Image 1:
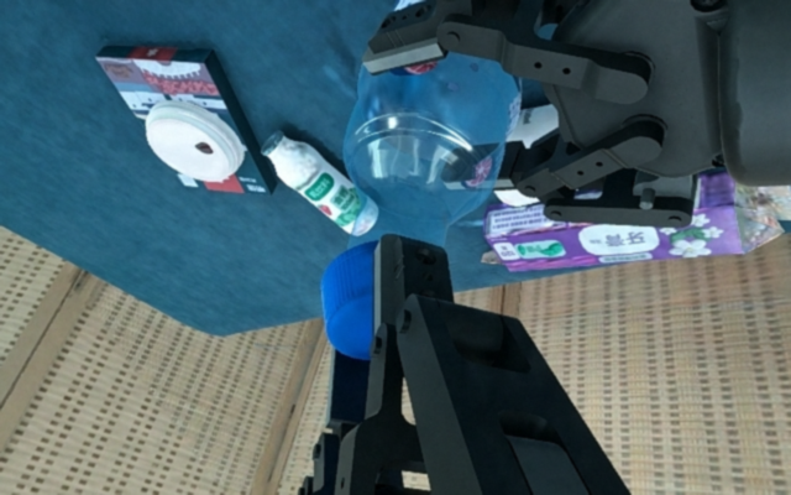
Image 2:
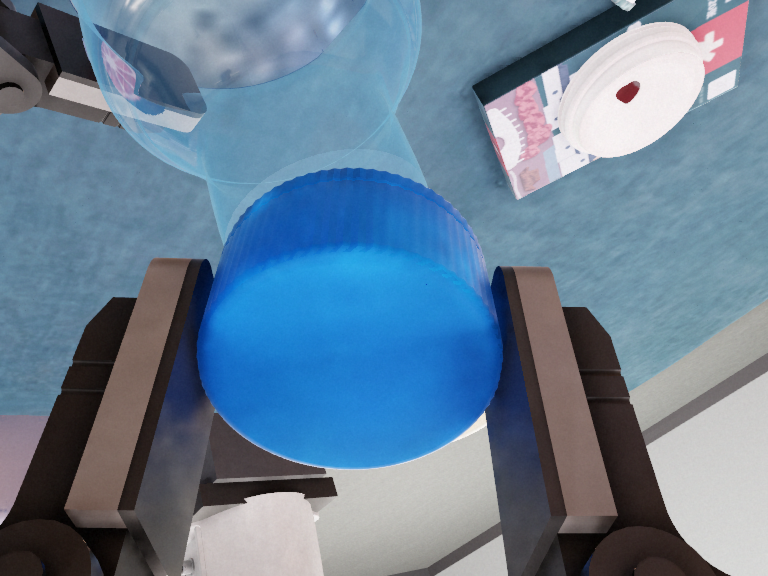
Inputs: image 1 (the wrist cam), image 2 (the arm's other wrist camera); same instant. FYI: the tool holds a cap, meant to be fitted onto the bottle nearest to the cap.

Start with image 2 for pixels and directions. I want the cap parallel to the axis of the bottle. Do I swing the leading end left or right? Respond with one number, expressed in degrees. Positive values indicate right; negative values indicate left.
-13

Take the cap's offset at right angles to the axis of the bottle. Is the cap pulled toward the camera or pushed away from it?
pushed

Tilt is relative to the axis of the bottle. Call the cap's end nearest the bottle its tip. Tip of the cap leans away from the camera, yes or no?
Yes

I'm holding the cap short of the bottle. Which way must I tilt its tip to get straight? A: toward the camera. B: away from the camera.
A
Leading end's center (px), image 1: (379, 280)
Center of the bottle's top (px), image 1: (392, 258)
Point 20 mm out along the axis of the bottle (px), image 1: (379, 307)
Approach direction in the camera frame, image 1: [0.22, -0.82, 0.53]
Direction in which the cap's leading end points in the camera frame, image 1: [-0.17, -0.71, 0.68]
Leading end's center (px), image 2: (353, 285)
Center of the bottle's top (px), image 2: (331, 229)
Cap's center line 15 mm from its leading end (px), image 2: (351, 351)
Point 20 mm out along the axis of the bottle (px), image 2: (369, 332)
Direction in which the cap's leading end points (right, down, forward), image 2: [-0.02, -0.60, 0.80]
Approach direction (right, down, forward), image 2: [-0.31, -0.79, 0.53]
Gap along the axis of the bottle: 10.0 mm
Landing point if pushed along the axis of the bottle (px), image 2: (335, 237)
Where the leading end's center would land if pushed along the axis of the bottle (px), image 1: (386, 257)
